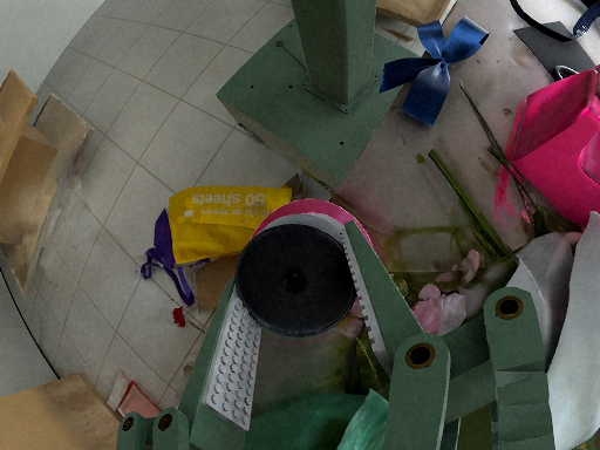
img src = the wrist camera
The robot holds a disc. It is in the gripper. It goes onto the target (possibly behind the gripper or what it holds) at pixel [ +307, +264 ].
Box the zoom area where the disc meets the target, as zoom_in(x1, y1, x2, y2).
zoom_in(210, 110, 440, 340)
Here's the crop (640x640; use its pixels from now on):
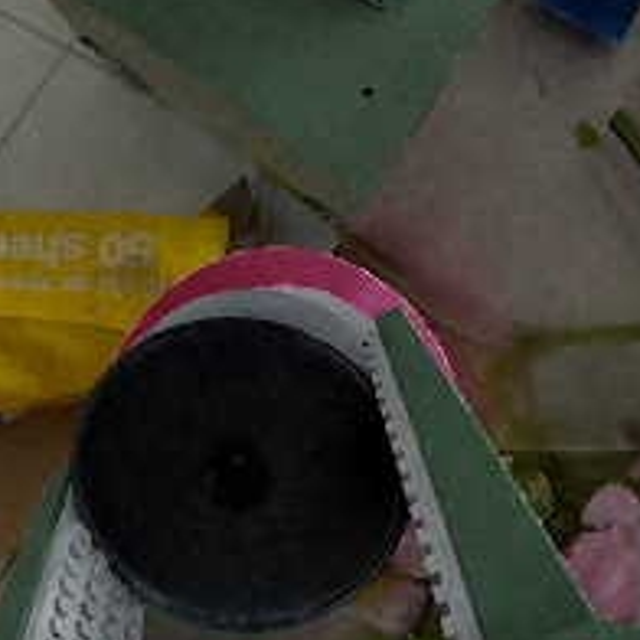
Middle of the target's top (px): [272, 430]
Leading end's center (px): [253, 434]
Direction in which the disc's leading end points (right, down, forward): [0.11, -0.20, 0.97]
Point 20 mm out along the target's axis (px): [258, 432]

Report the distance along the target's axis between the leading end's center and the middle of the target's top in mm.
Can't tell exactly from nearly end-on: probably 23 to 41 mm. A side view would settle it.
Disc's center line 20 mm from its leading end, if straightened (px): [232, 436]
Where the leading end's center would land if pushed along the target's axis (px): [276, 431]
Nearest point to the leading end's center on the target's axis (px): [248, 433]

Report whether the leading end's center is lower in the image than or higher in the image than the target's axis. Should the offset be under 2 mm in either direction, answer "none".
none

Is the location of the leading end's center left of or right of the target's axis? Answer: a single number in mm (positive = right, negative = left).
1

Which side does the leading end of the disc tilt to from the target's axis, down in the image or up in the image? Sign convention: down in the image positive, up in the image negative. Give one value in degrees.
-19.0

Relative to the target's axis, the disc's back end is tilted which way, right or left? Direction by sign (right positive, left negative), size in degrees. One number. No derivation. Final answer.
2.0

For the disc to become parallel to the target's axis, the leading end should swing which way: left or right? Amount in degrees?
Right, 2.0°
